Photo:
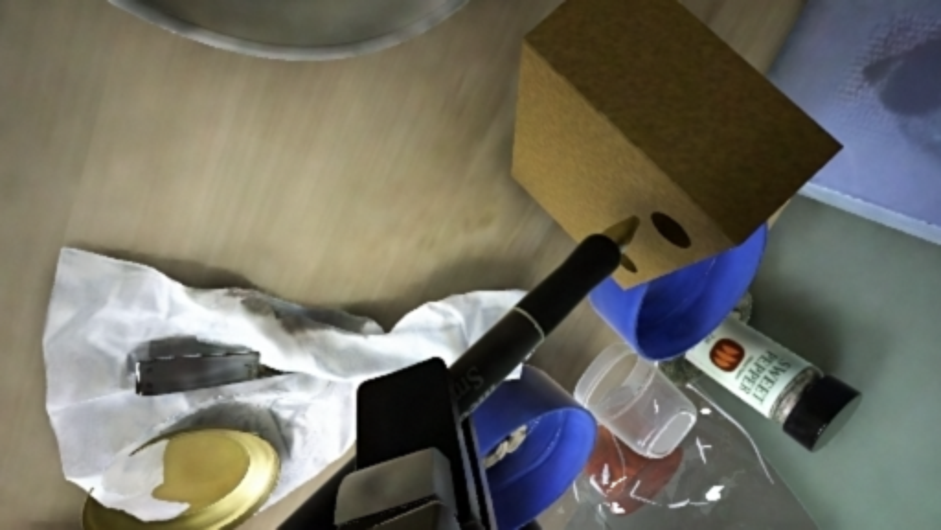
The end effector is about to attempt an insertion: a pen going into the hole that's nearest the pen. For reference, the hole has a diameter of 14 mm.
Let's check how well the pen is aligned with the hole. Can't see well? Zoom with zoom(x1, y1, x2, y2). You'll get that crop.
zoom(500, 130, 730, 360)
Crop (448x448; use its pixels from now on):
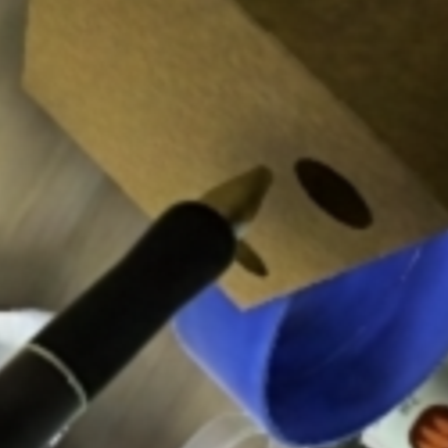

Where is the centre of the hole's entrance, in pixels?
[332, 194]

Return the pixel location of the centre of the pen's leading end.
[266, 172]

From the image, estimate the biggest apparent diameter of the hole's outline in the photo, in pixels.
98 px

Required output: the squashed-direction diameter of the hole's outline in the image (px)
38 px

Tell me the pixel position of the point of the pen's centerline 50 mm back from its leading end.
[33, 396]

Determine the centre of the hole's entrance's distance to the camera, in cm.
15.2 cm

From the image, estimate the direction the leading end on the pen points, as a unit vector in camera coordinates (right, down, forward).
[0.72, -0.61, 0.34]

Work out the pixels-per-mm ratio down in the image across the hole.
7.0

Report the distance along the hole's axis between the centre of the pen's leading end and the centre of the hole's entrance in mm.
5.3 mm

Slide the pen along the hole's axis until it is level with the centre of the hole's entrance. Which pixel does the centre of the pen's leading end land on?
[291, 148]

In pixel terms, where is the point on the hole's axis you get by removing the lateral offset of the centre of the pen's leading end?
[306, 217]

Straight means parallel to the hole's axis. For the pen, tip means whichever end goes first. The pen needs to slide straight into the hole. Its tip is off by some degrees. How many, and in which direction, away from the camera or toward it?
16.3 degrees, away from the camera.

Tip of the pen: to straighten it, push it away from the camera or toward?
Toward
